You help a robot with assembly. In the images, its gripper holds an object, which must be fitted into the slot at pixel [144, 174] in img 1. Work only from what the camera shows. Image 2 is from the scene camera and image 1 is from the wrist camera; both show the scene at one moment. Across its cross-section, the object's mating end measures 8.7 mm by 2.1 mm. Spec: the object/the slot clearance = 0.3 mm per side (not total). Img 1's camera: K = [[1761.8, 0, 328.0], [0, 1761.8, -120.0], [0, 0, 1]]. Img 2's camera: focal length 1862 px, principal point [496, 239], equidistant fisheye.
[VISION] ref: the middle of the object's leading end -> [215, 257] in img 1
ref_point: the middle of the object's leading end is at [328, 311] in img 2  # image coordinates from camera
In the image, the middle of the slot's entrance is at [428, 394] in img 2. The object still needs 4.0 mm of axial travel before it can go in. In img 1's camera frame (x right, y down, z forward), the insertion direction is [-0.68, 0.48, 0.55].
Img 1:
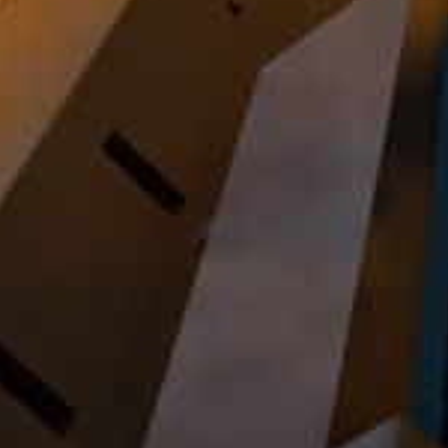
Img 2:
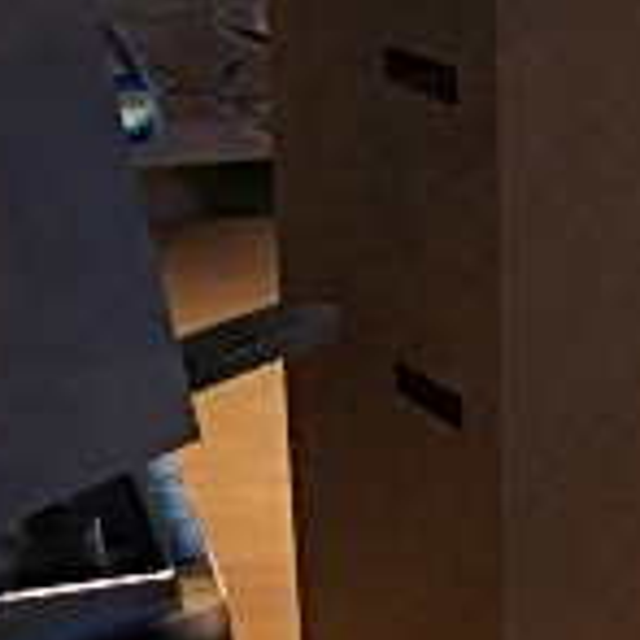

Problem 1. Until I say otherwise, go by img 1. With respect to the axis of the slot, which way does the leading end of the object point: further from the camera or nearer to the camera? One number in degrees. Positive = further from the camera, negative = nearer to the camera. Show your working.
If it were straight, the object would be seen about 47° from end-on
It's seen about 52° from end-on
Its rear end leans 52 - 47 = 5° further from the camera, so its leading end points nearer to the camera
Final answer: -5

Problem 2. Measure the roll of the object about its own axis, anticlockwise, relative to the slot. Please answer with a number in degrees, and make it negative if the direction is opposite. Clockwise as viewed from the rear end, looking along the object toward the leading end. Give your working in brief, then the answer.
Across its leading end, its midline runs from [192, 238] to [238, 276]
Matched to the slot, that would run from [193, 236] to [237, 277]
So it's rolled about 5° anticlockwise
Final answer: 5

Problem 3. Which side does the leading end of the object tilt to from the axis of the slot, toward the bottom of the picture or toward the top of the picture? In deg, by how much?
down, 3°
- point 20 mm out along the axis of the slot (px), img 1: [299, 77]
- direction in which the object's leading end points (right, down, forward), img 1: [-0.69, 0.55, 0.47]
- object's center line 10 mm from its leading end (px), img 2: [214, 353]
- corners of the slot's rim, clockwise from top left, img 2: [394, 358], [463, 398], [463, 432], [395, 391]
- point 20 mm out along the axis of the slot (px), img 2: [190, 462]
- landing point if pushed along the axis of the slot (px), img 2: [372, 300]
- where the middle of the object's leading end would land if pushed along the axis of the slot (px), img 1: [185, 274]

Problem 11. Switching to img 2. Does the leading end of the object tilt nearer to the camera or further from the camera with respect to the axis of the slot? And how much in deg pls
nearer, 1°
